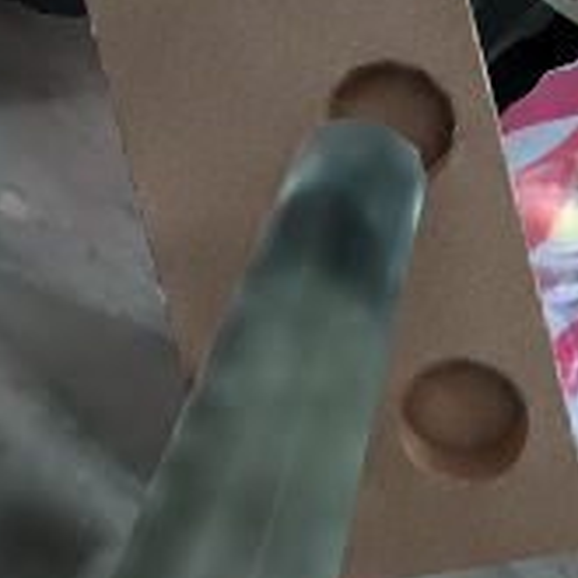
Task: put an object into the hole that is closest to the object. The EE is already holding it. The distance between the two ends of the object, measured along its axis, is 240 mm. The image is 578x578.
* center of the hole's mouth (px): [387, 128]
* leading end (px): [363, 167]
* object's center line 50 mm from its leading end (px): [293, 360]
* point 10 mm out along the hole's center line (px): [384, 138]
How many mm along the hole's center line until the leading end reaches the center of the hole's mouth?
Can't tell exactly from nearly end-on: probably 24 to 48 mm. A side view would settle it.
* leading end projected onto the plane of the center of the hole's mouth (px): [376, 130]
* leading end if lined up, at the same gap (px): [376, 164]
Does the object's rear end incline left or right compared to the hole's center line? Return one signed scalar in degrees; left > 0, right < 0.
8
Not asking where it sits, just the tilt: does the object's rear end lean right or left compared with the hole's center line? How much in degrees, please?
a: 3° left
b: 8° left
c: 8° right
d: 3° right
b
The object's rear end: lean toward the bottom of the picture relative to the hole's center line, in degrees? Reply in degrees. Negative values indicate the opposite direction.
24
